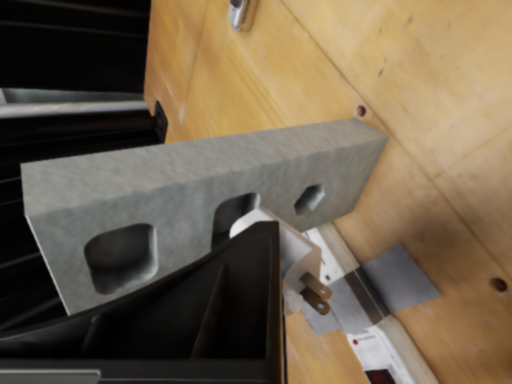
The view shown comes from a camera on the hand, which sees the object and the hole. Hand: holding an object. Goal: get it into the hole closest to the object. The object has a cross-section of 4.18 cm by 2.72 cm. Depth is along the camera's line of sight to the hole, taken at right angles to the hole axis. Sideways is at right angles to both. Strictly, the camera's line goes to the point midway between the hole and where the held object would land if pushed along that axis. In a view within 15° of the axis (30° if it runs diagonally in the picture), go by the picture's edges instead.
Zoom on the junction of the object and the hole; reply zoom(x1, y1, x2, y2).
zoom(170, 140, 410, 380)
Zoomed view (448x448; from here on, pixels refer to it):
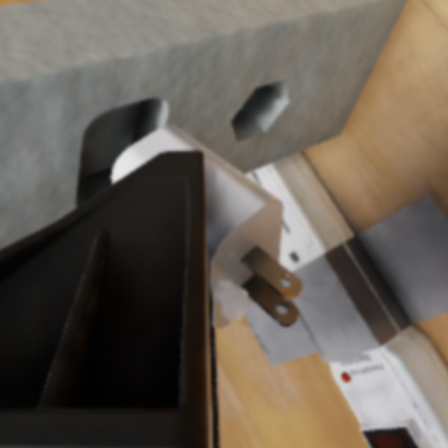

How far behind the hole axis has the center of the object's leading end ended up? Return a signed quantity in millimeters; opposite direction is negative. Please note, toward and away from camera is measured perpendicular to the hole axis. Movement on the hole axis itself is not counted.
-1

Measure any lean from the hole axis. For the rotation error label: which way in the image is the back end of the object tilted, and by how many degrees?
Right, 9°

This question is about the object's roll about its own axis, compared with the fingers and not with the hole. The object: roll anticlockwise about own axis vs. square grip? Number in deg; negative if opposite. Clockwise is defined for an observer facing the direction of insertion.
-1

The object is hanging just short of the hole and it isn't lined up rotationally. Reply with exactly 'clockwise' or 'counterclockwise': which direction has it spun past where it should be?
counterclockwise

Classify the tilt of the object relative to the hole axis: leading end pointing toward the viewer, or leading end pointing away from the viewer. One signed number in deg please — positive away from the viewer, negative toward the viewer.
4

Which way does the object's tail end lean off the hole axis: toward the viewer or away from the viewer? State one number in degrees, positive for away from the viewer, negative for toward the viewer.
-4

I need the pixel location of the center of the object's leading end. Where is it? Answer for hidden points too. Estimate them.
(151, 184)

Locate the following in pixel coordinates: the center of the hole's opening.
(121, 157)

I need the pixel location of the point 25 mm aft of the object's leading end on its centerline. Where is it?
(206, 231)

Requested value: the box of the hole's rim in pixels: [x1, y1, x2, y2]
[75, 98, 168, 210]

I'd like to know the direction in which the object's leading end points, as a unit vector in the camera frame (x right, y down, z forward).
[-0.64, -0.43, 0.64]

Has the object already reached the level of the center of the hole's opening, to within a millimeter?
No

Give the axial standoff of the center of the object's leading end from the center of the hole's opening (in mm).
16

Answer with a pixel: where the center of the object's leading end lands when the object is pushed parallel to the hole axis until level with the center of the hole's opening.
(126, 152)

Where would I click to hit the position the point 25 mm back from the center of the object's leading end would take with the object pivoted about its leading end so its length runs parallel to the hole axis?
(197, 243)
